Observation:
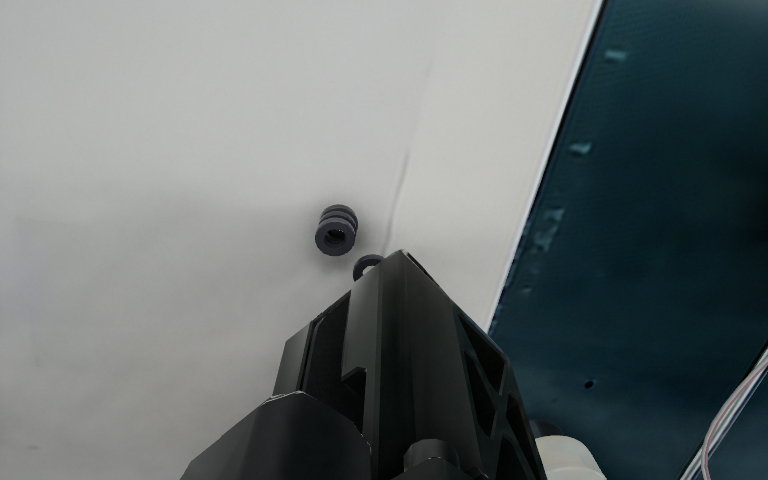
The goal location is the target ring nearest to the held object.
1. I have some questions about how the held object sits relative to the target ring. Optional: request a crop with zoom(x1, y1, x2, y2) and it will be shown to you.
zoom(260, 150, 460, 350)
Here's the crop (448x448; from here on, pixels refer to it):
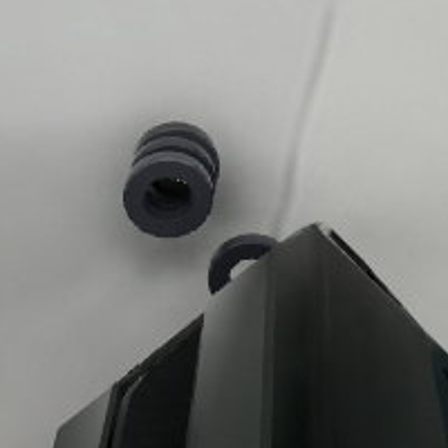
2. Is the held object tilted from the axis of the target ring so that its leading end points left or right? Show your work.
Leading end at (252, 271)
10 mm back along its center line: (251, 320)
If it were straight, that would be at (260, 321)
The difference has a component of 9.5 px left
At about 10.06 px/mm, that's 9.5 / 10.06 = 0.9 mm
Its tail end leans asin(0.9 / 10) = 5° that way, so its leading end points right
=> right
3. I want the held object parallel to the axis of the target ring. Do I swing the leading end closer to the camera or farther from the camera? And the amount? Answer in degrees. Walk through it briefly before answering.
If it were straight, the held object would be seen about 30° from end-on
It's seen about 29° from end-on
Its tail end leans 30 - 29 = 1° closer to the camera, so its leading end points farther from the camera
=> 1 deg closer
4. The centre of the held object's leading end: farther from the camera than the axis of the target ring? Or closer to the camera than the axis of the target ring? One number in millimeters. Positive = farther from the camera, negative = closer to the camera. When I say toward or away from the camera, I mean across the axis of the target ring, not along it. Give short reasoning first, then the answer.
Leading end at (252, 271), target ring at (168, 199)
Gap along the axis ≈ 2.1 mm
Pushed straight on, it lands at (251, 261)
Its miss has a component of 69.6 px farther from the camera
Scale that way ≈ 8.24 px/mm
Offset = 69.6 / 8.24 = 8.4 mm
=> 8.4
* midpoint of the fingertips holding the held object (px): (265, 283)
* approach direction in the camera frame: [-0.10, -0.45, 0.89]
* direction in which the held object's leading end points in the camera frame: [0.00, -0.43, 0.90]
